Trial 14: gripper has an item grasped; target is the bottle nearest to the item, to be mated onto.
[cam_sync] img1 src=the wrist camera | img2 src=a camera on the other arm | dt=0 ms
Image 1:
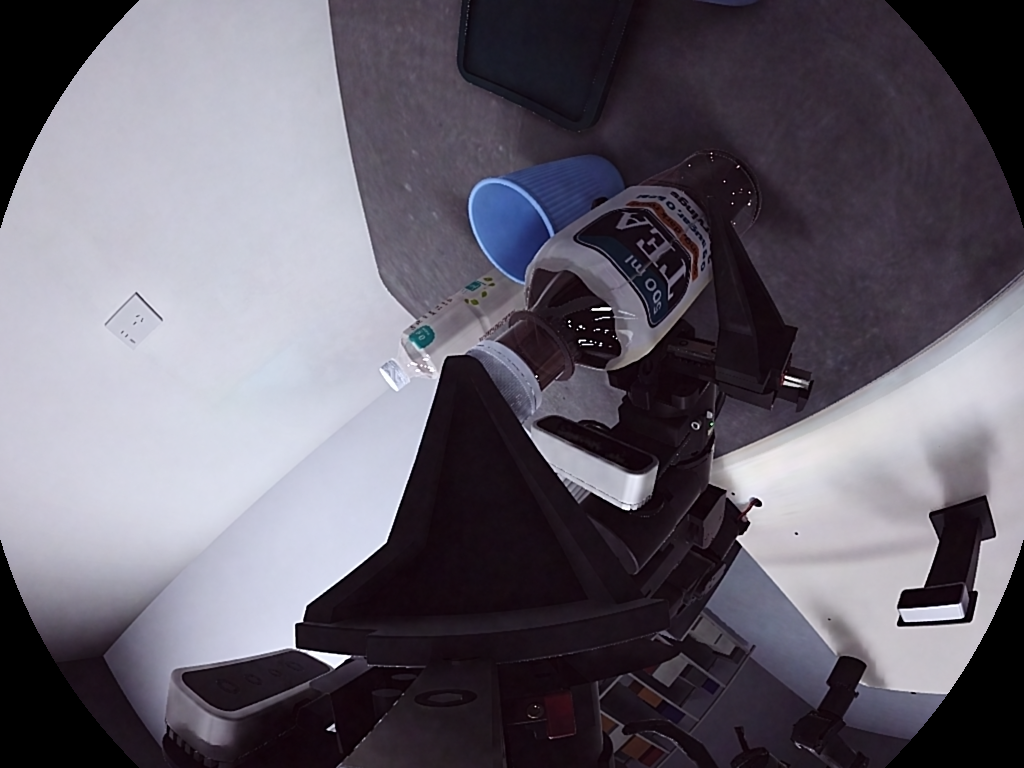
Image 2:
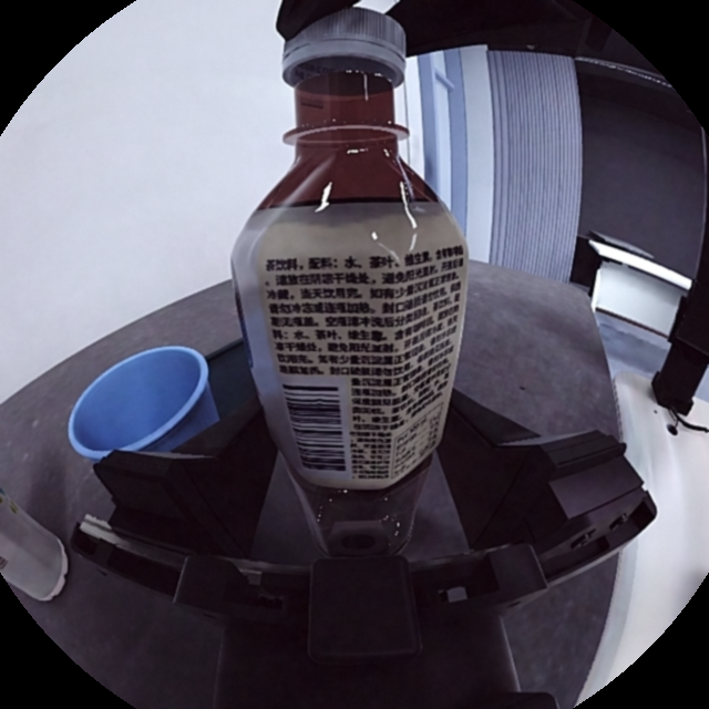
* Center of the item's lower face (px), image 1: x=508, y=375
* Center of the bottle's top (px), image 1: x=513, y=370
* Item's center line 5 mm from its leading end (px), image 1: x=498, y=384
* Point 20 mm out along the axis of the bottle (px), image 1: x=471, y=407
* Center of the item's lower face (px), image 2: x=343, y=78
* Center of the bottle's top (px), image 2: x=343, y=87
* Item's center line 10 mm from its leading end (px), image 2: x=344, y=47
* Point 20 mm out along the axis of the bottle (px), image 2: x=341, y=27
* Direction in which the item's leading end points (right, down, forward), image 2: [-0.03, 0.86, 0.51]
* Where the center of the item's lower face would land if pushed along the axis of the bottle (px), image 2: x=343, y=87
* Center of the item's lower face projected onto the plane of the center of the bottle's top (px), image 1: x=513, y=370
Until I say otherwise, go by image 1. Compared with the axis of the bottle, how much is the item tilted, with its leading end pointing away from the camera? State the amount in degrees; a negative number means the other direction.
4
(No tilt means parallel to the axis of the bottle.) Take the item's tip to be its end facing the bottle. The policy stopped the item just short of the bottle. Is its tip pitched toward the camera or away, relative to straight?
Its tip is pitched away from the camera.
